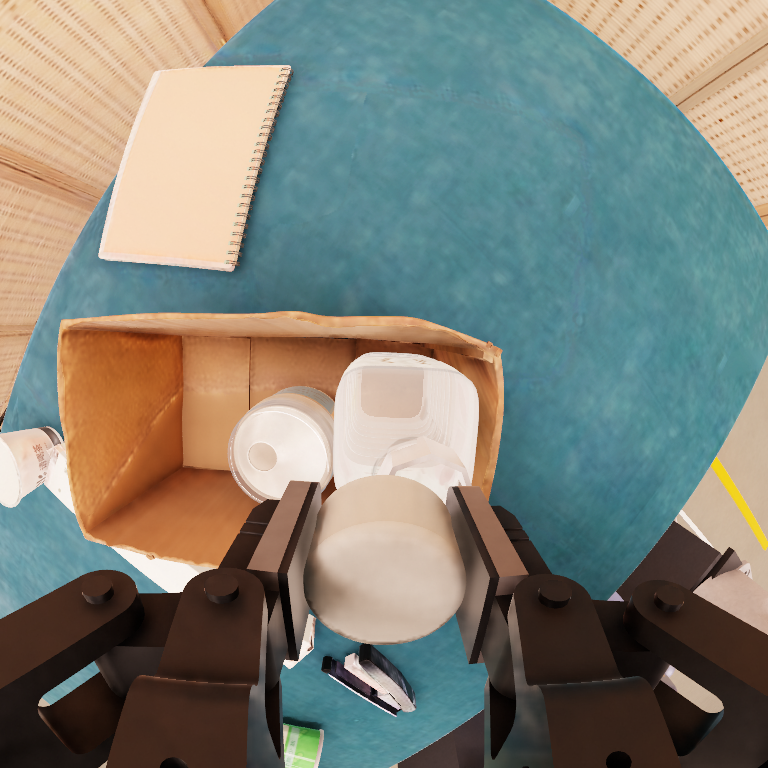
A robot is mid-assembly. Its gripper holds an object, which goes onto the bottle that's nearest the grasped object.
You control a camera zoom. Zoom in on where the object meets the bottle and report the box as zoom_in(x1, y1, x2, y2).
zoom_in(220, 320, 560, 660)
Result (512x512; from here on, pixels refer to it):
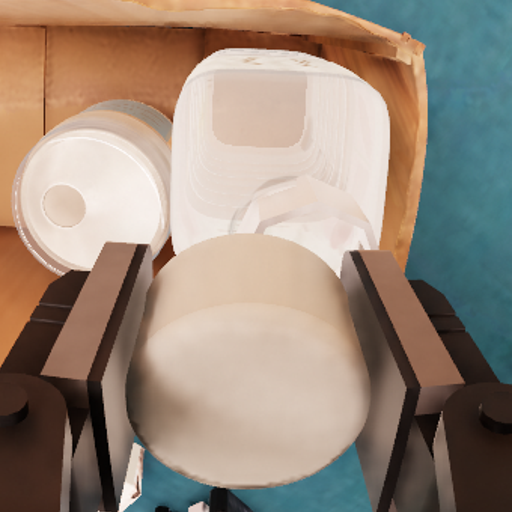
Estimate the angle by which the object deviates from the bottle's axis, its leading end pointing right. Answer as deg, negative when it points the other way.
0.7
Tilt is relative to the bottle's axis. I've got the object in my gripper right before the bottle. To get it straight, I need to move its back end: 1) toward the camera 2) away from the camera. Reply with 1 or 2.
1
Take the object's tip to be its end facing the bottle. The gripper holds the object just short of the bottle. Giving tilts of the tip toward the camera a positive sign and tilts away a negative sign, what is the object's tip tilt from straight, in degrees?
+4.4°
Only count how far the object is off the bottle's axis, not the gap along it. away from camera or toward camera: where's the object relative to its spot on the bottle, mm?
away from camera, 2 mm
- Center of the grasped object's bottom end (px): [246, 325]
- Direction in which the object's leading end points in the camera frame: [-0.01, -0.20, 0.98]
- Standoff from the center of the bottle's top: 12 mm
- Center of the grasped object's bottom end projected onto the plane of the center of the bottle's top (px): [245, 293]
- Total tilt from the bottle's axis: 4.4 degrees
